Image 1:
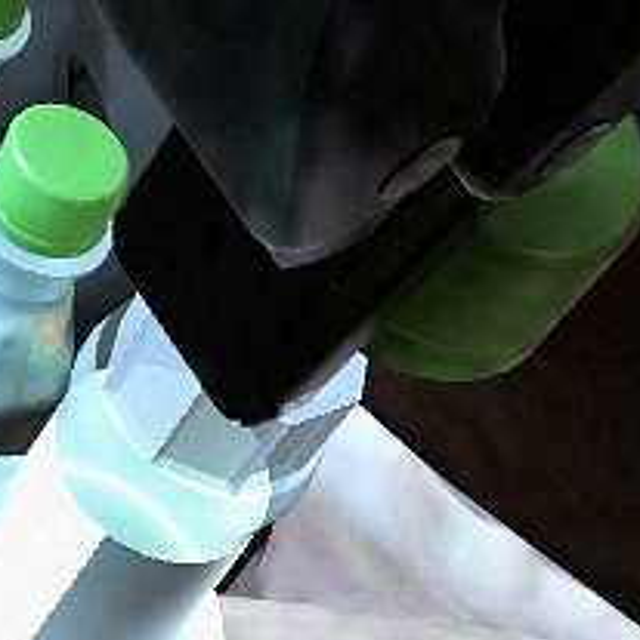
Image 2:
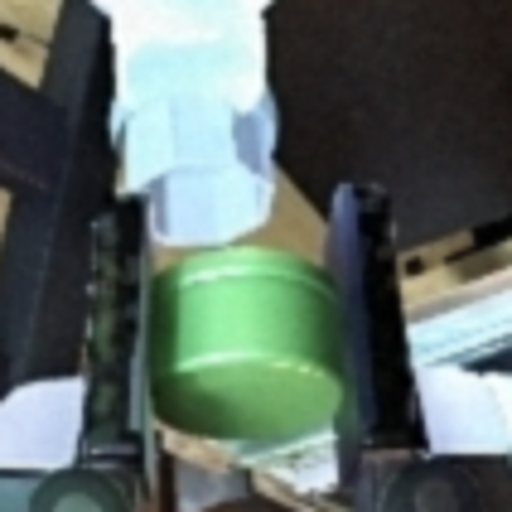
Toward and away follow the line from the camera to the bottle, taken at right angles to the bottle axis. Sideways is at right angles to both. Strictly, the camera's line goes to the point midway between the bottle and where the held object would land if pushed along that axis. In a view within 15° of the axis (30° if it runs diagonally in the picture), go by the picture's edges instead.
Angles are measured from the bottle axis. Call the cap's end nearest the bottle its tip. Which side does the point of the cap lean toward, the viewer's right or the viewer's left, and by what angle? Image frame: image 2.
The viewer's right, 3°
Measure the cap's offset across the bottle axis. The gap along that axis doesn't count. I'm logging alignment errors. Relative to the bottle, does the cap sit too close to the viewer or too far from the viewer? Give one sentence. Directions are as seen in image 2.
It sits too far from the viewer.
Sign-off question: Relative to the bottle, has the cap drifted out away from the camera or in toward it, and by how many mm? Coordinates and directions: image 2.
Out away from the camera, 4.9 mm
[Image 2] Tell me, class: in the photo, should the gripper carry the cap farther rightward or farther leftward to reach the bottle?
It should carry it farther leftward.
